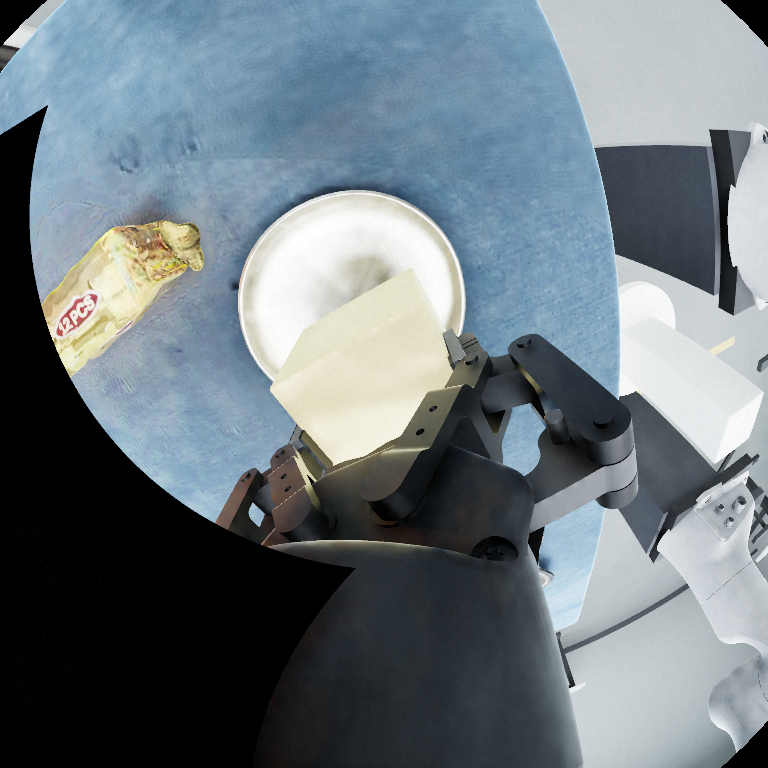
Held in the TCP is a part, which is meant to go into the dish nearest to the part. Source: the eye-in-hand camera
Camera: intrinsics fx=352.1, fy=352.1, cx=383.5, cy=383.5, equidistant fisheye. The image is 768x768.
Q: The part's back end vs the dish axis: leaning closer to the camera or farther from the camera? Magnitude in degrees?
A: closer, 1 degree

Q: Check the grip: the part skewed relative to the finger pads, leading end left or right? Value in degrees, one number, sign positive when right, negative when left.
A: 0

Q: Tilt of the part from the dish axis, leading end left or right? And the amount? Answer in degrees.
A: right, 5 degrees

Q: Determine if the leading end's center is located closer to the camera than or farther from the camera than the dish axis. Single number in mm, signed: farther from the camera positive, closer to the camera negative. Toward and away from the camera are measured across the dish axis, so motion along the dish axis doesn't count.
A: 22.4

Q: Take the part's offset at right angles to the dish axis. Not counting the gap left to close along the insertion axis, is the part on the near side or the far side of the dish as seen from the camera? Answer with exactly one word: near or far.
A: far

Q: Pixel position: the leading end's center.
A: [386, 348]

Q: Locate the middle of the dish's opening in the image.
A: [353, 312]

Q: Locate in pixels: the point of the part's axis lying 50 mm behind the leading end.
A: [386, 392]

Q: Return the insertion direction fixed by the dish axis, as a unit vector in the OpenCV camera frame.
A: [-0.08, -0.50, 0.86]

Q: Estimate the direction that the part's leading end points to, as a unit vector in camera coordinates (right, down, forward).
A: [0.01, -0.49, 0.87]

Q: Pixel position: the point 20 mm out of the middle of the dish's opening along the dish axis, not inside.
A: [353, 324]

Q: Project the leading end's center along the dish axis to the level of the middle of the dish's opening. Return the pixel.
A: [385, 344]
